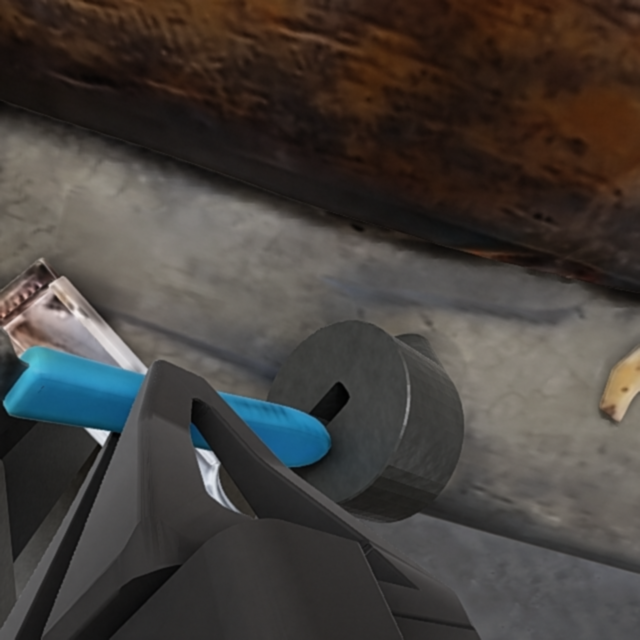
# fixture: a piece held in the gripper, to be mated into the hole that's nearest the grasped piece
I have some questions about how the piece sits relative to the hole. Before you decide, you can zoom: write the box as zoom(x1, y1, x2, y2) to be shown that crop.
zoom(190, 350, 400, 560)
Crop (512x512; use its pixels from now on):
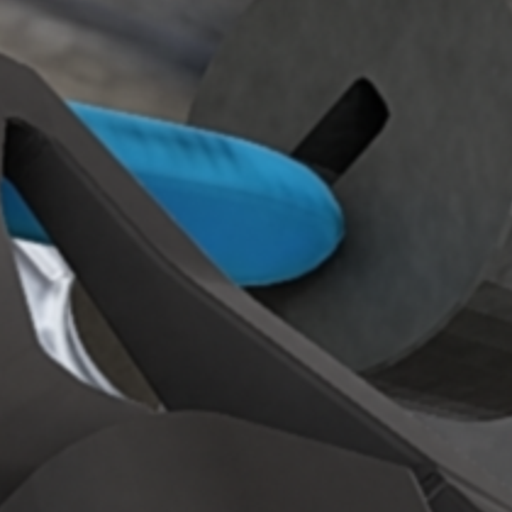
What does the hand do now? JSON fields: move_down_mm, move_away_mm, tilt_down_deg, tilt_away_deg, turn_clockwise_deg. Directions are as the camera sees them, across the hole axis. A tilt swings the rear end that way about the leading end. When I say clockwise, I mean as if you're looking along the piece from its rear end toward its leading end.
{"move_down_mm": -12.2, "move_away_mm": 4.2, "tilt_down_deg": -4, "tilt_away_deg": 7, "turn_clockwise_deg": -4}
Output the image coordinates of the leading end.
(318, 233)
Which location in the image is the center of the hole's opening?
(335, 141)
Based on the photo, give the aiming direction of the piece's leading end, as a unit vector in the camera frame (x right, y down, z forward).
[0.58, 0.29, 0.76]
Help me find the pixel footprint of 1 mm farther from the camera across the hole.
5.3
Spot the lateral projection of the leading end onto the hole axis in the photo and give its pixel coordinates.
(329, 139)
